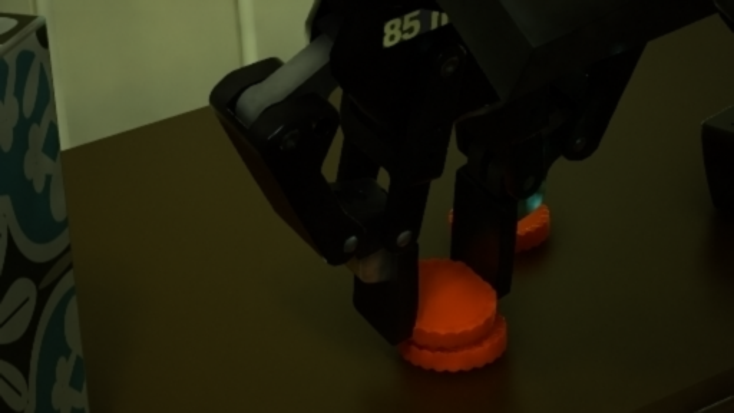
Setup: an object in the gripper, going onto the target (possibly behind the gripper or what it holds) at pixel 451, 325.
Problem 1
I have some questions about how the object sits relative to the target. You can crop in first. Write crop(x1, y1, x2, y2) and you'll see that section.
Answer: crop(310, 170, 550, 410)
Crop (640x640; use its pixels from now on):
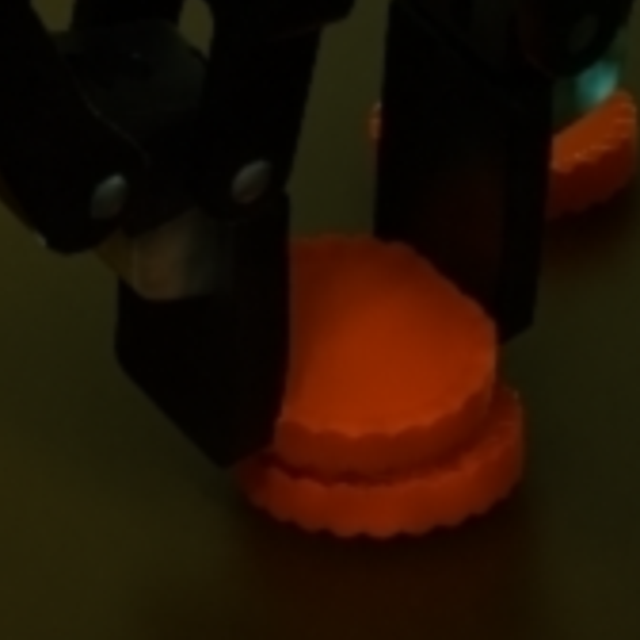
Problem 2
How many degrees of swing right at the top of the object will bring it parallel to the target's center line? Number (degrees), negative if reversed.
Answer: -5.6
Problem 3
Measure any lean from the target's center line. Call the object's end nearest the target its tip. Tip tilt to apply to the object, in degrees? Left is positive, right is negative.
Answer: -5.6°
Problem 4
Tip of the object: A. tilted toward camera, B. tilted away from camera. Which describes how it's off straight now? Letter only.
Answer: B
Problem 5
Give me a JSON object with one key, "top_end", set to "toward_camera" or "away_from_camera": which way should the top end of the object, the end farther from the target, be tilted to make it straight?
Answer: {"top_end": "away_from_camera"}
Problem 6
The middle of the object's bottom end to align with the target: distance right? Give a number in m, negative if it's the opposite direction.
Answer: 0.003
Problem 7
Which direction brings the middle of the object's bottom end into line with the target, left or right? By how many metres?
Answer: right, 0.003 m
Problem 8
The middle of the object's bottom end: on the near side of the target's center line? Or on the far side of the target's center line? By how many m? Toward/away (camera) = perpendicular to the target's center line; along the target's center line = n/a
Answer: near side, 0.001 m
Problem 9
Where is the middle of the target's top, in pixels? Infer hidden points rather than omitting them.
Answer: (377, 413)
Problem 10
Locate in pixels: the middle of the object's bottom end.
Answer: (346, 375)
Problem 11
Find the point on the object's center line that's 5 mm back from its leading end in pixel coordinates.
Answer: (350, 341)
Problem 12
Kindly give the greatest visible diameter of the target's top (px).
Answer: 289 px
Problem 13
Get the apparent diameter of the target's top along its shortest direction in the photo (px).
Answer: 141 px
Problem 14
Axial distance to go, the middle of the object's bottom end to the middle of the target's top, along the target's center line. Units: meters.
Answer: 0.005 m
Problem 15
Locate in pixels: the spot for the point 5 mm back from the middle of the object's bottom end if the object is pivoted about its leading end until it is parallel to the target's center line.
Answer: (345, 335)
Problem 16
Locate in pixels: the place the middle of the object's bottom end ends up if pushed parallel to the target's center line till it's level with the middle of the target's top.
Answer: (348, 417)
